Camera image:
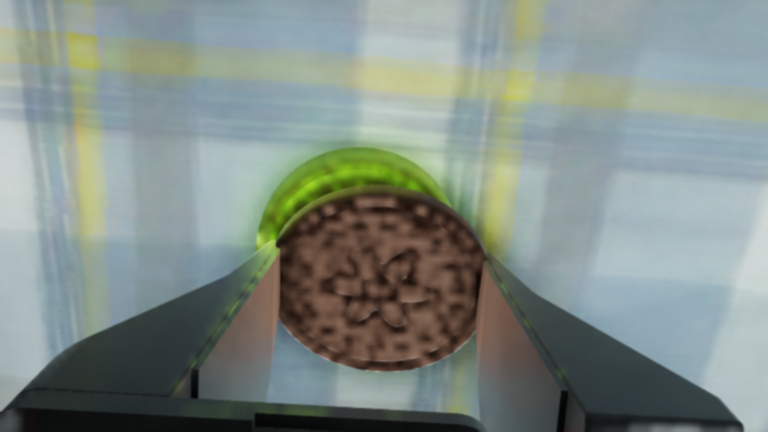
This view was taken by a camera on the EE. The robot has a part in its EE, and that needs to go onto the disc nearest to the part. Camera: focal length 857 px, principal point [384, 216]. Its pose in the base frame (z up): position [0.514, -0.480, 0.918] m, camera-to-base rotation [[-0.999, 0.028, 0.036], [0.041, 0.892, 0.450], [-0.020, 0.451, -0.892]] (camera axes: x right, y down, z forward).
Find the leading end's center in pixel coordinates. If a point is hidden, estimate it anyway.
[379, 274]
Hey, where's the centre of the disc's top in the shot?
[358, 257]
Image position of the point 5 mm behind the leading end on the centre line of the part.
[378, 286]
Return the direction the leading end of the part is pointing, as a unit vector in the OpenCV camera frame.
[0.03, -0.45, 0.89]
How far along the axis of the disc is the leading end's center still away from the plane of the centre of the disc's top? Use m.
0.0015 m
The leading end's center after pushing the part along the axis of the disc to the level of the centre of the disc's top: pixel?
[379, 271]
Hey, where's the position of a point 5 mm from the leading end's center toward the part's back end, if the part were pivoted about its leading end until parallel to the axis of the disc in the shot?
[379, 286]
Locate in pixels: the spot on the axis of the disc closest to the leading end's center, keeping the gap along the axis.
[357, 260]
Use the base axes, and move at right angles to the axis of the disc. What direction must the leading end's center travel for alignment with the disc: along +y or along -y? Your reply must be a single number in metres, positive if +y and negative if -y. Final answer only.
-0.0037
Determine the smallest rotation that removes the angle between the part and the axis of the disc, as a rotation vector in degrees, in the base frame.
[0, -1, 0]
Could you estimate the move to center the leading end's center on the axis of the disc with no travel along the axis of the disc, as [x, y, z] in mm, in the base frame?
[4.6, -3.7, 0.0]
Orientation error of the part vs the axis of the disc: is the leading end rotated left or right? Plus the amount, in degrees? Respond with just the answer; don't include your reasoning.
Right, 1°
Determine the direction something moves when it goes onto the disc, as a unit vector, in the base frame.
[0.00, 0.00, -1.00]
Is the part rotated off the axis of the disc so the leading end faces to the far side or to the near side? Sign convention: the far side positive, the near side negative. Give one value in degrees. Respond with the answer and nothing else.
0
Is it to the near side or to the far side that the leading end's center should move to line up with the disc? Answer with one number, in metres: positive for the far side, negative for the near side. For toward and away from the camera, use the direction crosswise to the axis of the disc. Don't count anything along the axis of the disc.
-0.0031
